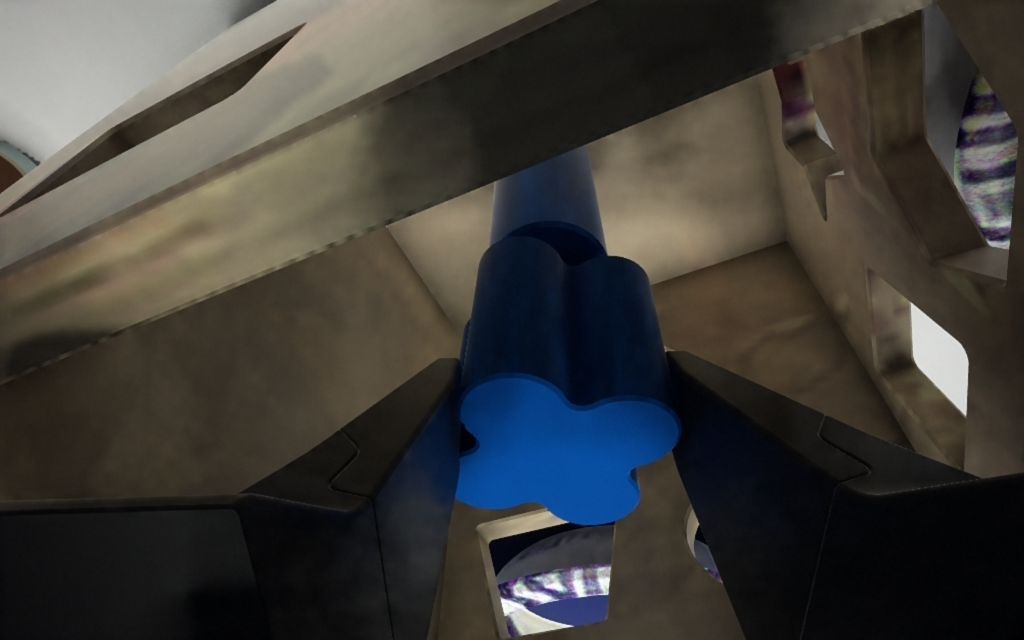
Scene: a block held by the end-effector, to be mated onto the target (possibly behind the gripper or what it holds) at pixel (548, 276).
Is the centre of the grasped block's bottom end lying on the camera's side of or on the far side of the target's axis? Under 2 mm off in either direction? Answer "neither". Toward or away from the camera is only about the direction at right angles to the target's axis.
neither

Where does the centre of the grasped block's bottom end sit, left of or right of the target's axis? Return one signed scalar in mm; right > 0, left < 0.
0.5

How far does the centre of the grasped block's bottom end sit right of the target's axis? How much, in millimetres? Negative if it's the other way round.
0.5

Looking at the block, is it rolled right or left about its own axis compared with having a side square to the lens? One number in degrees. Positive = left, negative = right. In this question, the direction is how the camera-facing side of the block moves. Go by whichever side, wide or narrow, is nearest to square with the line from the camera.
-16

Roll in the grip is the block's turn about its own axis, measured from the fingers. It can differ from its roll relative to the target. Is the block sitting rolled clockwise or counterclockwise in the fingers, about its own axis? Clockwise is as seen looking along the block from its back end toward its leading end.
Clockwise

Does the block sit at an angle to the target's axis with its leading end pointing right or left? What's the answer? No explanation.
Right
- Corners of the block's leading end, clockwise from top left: (487, 225), (663, 264), (606, 384), (457, 356)
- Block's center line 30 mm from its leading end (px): (554, 417)
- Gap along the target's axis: 13.2 mm
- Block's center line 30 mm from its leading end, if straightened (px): (558, 418)
